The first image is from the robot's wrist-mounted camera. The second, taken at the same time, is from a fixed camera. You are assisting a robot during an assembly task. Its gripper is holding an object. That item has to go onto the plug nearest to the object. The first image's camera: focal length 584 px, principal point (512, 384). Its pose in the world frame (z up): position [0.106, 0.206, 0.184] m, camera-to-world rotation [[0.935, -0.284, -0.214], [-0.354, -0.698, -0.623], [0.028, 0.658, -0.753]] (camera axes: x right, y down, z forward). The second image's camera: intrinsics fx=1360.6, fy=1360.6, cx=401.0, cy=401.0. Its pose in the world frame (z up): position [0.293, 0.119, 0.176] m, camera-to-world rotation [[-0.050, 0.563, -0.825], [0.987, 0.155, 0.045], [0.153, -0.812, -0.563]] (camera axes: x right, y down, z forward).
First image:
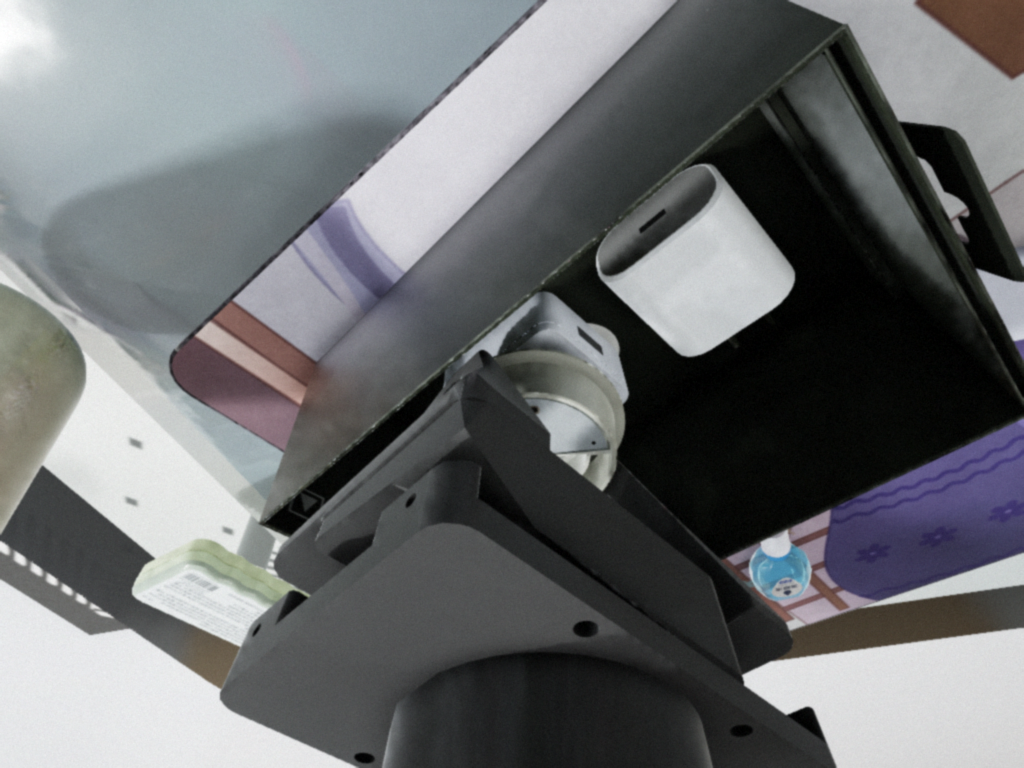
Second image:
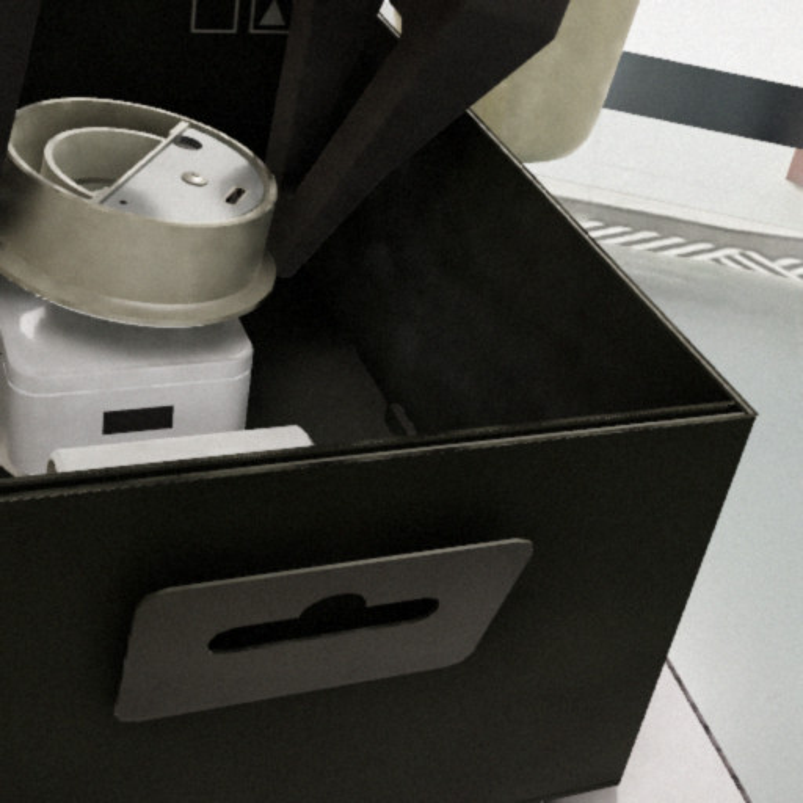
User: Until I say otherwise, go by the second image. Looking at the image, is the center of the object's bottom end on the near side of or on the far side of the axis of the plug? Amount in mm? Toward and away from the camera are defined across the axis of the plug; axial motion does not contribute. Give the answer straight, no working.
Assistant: Near side, 1.7 mm
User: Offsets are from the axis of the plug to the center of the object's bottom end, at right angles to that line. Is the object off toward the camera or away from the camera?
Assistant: toward the camera
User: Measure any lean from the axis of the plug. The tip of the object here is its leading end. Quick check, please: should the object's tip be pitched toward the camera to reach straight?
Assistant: No
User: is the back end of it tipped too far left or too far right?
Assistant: right
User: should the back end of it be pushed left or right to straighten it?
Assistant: left
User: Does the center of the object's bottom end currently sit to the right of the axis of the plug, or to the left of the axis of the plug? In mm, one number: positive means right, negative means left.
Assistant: +2.3
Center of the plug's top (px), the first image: (534, 406)
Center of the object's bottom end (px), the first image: (536, 420)
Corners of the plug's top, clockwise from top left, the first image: (433, 415), (548, 322), (637, 396), (523, 472)
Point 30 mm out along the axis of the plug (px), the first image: (539, 473)
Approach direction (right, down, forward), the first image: [-0.03, -0.66, 0.75]
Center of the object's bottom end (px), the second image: (124, 248)
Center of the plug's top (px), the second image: (110, 288)
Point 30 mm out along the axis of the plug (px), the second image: (115, 145)
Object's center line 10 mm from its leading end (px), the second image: (134, 200)
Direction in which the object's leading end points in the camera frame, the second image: [-0.29, 0.81, 0.50]
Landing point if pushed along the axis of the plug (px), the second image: (122, 294)
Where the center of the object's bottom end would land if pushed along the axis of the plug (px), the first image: (535, 400)
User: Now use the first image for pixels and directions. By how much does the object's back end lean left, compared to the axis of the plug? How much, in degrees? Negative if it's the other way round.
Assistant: +5
